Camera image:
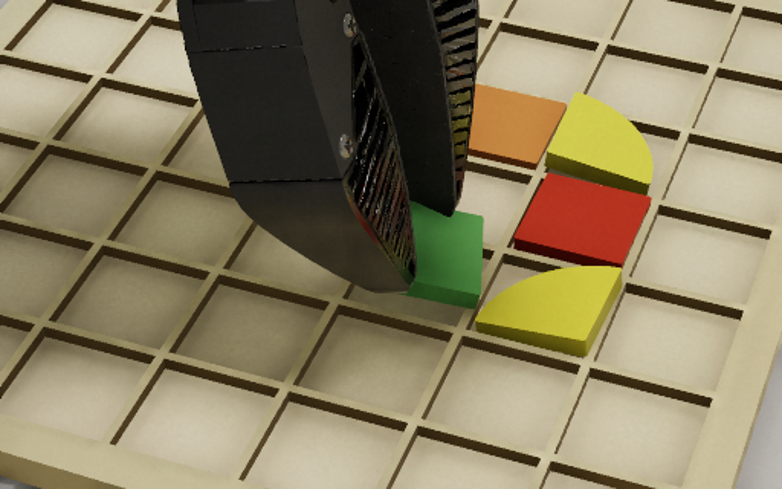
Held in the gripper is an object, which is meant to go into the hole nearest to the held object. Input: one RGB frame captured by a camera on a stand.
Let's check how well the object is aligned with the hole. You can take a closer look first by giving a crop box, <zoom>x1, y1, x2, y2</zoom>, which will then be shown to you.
<zoom>270, 150, 550, 430</zoom>
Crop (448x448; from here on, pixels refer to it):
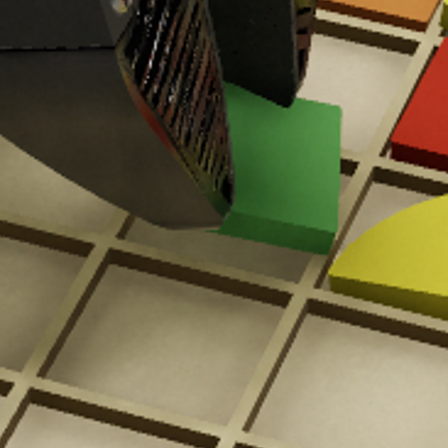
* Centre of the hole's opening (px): (239, 199)
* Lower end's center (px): (242, 173)
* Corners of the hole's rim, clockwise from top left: (182, 119), (361, 162), (299, 284), (113, 238)
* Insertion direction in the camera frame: [0.00, 0.76, 0.65]
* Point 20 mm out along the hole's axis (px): (240, 92)
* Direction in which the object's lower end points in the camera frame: [-0.23, 0.70, 0.67]
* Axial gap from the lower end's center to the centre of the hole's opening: 5.4 mm
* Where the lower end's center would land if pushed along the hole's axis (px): (241, 201)
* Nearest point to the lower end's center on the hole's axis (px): (239, 171)
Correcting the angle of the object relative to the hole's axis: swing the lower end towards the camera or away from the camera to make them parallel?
Towards
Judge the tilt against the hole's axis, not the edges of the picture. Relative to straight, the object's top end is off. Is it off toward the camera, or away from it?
toward
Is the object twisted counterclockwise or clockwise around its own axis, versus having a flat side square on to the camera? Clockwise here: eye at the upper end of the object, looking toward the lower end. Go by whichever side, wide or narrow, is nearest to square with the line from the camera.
Counterclockwise
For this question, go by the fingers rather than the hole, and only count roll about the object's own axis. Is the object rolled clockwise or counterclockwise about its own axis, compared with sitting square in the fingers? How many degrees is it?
Counterclockwise, 18.1°
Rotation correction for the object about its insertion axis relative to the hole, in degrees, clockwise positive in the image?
+17.5
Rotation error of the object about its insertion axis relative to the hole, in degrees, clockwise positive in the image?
-17.5
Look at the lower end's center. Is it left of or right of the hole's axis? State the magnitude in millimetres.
Right, 0.4 mm
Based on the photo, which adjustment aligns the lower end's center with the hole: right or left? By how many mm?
Left, 0.4 mm
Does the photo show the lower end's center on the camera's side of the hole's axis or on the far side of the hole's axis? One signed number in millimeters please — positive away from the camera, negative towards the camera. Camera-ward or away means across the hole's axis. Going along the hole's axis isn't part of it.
-0.5
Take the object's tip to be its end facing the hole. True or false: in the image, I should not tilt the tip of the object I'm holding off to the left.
True
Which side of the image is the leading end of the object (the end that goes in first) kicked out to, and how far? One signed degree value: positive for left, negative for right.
13.1°
